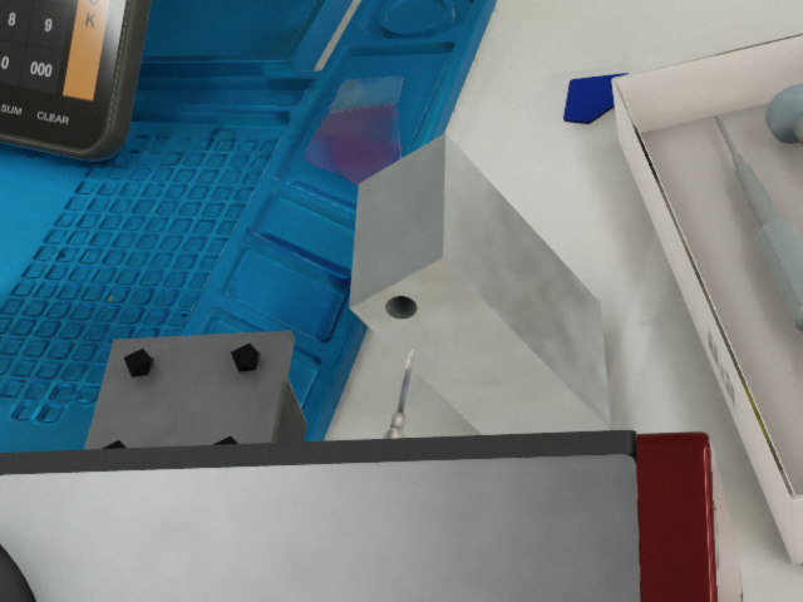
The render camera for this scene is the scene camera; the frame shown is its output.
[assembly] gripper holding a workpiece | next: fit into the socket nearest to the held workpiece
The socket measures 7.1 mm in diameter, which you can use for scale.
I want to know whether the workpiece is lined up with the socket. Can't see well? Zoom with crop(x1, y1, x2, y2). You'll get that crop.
crop(320, 240, 540, 460)
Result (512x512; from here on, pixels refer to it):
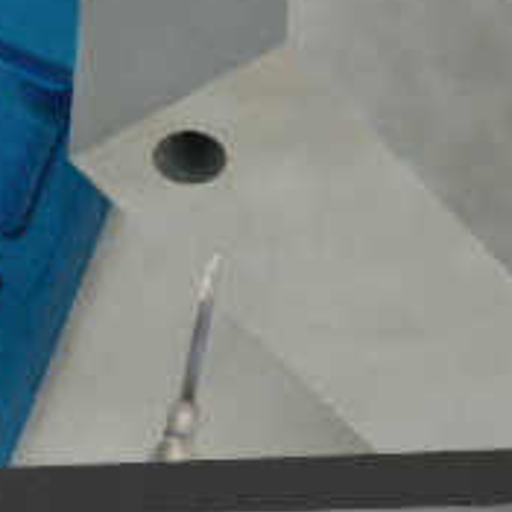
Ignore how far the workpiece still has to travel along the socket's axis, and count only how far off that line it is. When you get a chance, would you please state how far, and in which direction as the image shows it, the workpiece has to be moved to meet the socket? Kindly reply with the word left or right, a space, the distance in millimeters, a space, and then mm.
left 2.9 mm
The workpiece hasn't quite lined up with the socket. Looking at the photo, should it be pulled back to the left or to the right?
It should be pulled back to the left.
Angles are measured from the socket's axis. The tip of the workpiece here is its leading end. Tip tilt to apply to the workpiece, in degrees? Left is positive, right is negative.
+6°
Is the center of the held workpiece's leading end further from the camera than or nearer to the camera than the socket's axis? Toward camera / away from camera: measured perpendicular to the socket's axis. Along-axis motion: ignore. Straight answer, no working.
further
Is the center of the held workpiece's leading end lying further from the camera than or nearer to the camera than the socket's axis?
further
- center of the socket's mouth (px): (189, 158)
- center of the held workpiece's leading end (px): (215, 257)
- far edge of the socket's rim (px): (188, 184)
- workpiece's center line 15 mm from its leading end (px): (193, 368)
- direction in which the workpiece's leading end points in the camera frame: [0.14, -0.67, 0.73]
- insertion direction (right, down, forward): [0.03, -0.68, 0.73]
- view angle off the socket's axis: 43 degrees
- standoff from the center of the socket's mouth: 10.4 mm
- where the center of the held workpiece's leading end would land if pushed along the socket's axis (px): (218, 183)
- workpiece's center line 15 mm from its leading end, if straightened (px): (211, 370)
